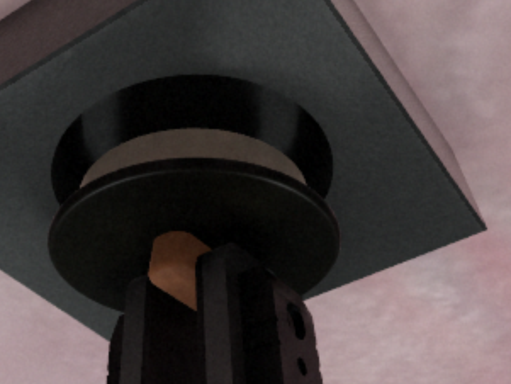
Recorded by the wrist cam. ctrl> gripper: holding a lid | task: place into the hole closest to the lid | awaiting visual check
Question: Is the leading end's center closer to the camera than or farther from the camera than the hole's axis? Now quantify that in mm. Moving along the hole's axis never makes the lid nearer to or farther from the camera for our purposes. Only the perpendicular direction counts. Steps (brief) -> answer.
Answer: Leading end at [193, 200], hole at [192, 181]
Gap along the axis ≈ 3.0 mm
Pushed straight in, it lands at [192, 189]
Its miss has a component of 7.7 px farther from the camera
Scale that way ≈ 3.05 px/mm
Offset = 7.7 / 3.05 = 2.5 mm
Final answer: farther, 2.5 mm
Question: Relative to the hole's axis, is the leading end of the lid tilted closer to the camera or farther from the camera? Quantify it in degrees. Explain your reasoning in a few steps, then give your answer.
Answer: If it were straight, the lid would be seen about 50° from end-on
It's seen about 55° from end-on
Its tail end leans 55 - 50 = 5° farther from the camera, so its leading end points closer to the camera
Final answer: closer, 5°
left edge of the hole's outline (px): [52, 188]
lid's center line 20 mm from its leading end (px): [194, 286]
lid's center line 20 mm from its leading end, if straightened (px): [196, 281]
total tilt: 5°
